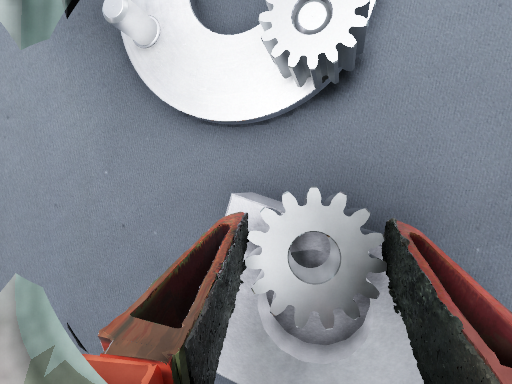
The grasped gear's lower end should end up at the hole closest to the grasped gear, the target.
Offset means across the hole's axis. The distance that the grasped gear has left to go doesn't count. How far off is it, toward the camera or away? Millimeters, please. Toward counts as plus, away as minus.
+23 mm

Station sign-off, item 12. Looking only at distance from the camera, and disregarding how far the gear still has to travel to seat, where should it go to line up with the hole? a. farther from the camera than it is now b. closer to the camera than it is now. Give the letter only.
a

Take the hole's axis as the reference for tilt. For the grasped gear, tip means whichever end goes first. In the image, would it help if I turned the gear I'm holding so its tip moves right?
Yes

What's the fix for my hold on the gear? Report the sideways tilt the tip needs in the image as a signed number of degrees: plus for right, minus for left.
6.6°

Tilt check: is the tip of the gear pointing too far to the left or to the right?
left

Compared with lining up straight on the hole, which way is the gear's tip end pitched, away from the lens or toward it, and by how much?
Away from the lens, 6.6°

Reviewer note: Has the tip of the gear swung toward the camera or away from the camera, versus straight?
The tip has swung 6.6° away from the camera.

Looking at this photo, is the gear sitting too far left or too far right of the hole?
It's sitting too far left.
